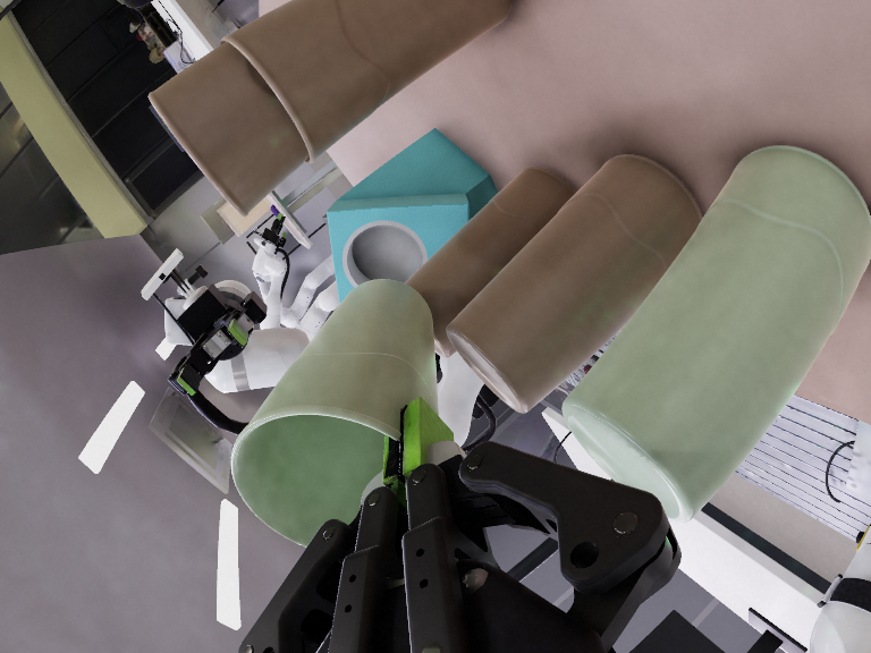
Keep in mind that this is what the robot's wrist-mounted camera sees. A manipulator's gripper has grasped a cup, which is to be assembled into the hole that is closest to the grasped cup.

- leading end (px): [385, 322]
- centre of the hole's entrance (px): [384, 261]
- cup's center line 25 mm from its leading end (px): [380, 339]
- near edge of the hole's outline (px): [392, 226]
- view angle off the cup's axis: 27°
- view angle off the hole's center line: 22°
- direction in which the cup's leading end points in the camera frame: [0.03, -0.44, 0.90]
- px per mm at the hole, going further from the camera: 1.0
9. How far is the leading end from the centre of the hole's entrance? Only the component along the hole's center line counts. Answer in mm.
Hard to tell at this size: probably 100 to 143 mm. A closer look would settle it.
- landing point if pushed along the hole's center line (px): [396, 262]
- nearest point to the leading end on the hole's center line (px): [369, 321]
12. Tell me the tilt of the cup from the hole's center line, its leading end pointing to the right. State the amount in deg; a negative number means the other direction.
3
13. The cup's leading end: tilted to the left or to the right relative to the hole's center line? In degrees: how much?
3° right
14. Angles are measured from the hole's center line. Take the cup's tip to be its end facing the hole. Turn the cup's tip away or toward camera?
toward
